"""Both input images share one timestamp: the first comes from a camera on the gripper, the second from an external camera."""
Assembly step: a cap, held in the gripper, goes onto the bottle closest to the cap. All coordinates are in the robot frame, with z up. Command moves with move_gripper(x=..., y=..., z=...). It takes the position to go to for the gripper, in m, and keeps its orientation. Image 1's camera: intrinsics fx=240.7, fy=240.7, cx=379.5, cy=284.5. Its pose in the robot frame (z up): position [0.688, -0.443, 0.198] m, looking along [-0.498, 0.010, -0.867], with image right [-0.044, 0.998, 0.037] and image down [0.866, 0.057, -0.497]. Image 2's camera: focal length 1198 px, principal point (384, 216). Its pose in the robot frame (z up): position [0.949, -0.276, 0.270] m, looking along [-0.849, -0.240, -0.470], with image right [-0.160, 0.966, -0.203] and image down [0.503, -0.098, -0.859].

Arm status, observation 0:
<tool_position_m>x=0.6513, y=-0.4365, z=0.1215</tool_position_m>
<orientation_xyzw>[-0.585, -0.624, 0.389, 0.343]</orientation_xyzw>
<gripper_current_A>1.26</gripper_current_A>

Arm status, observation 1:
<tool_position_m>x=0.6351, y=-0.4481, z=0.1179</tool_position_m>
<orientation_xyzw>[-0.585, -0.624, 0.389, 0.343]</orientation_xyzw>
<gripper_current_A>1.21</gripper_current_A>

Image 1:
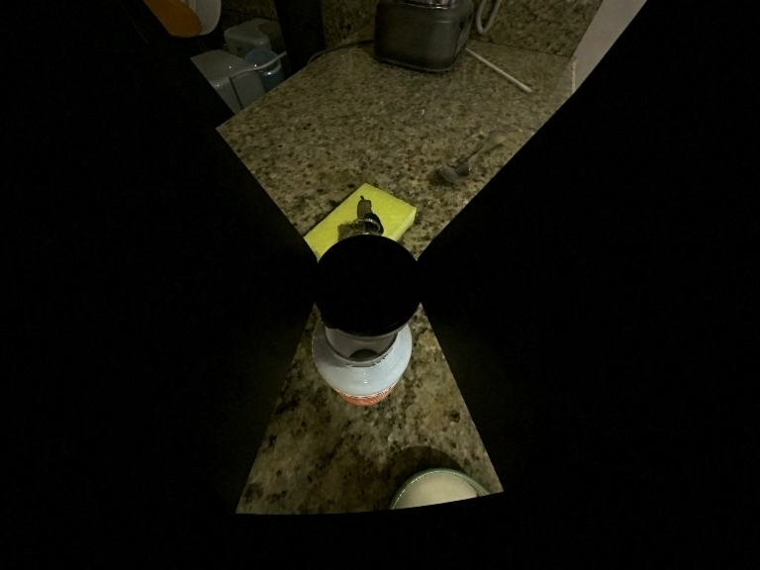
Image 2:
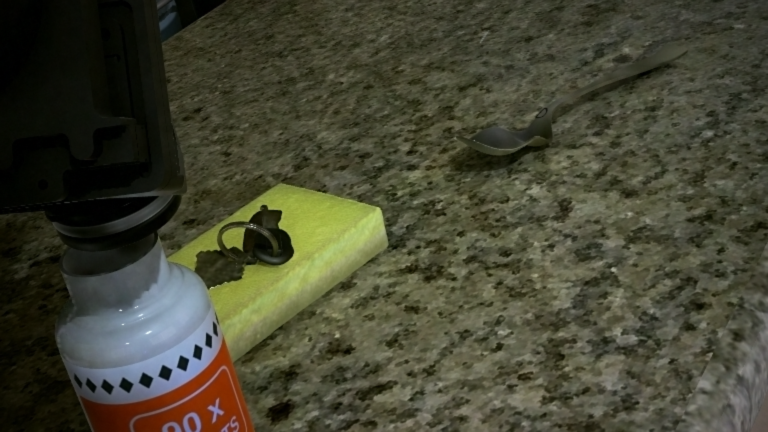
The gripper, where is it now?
x=0.6351, y=-0.4481, z=0.1179
